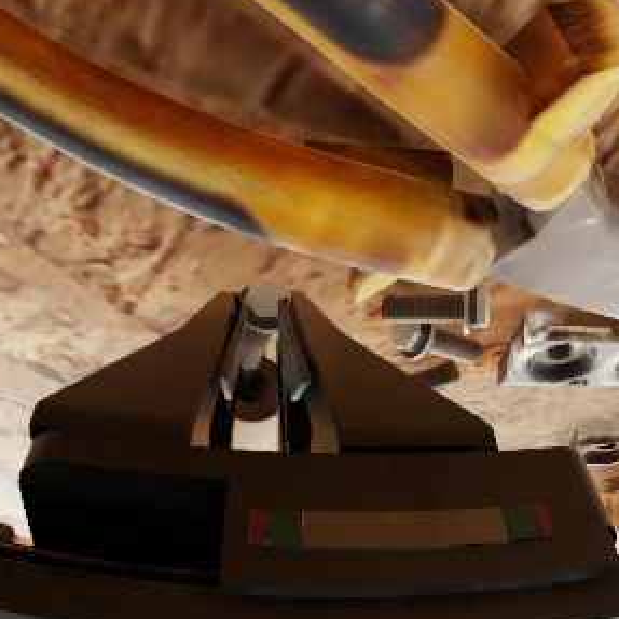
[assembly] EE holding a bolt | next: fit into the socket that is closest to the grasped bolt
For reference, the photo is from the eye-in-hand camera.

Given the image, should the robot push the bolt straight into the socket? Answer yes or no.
No. Tilt the bolt's rear end 8.0° toward the viewer, pivoting on its leading end. Move the bolt 3.2 mm to the right and 5.2 mm toward the viewer. Then slide it straight in.
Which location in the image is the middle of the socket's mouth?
(250, 386)
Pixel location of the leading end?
(246, 359)
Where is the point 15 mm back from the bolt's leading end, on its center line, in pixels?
(259, 324)
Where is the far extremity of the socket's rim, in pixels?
(255, 372)
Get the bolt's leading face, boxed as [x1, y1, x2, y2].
[233, 348, 260, 370]
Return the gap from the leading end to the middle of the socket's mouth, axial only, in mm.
3.3 mm
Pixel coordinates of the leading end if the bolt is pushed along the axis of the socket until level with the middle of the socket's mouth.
(244, 365)
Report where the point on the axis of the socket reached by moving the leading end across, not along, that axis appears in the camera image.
(252, 381)
